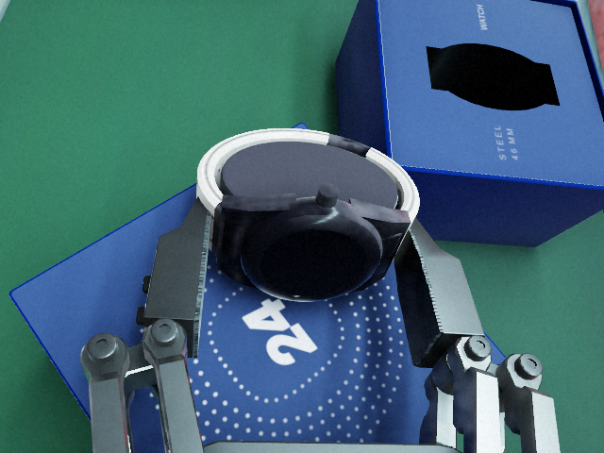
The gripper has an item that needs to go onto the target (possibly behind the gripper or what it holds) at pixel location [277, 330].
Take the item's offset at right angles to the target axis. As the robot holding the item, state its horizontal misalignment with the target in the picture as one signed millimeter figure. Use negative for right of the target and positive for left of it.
-5.8 mm
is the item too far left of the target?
no
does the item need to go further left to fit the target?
yes
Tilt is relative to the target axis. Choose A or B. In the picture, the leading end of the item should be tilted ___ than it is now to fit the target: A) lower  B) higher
B
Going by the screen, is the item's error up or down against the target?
The error is up on the screen.
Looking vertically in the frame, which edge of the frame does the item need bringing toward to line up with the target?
The bottom edge
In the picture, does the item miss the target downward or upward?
It misses upward in the picture.
